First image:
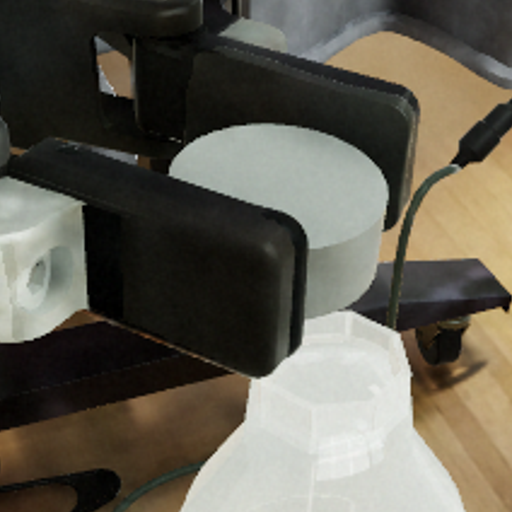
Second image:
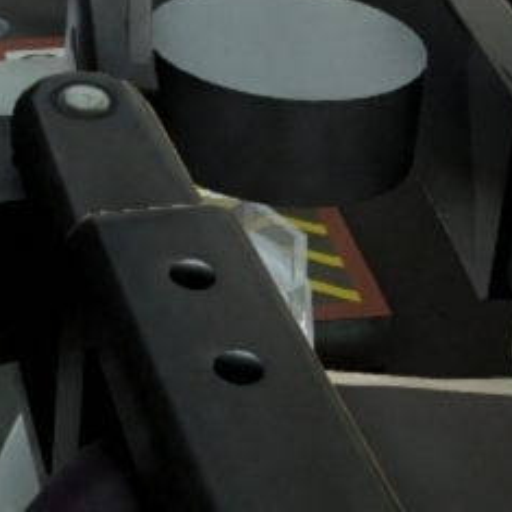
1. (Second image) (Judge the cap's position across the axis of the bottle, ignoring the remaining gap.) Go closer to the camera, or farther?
Farther.
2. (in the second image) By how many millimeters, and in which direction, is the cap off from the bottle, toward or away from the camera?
7 mm toward the camera
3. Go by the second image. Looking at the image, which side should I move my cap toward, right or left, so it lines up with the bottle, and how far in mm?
Left, 6 mm
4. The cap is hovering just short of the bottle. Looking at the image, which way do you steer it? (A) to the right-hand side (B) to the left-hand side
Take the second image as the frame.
B
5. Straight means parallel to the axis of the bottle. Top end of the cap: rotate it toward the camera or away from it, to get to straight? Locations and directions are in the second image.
Toward
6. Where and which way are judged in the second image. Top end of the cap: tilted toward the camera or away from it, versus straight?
Away
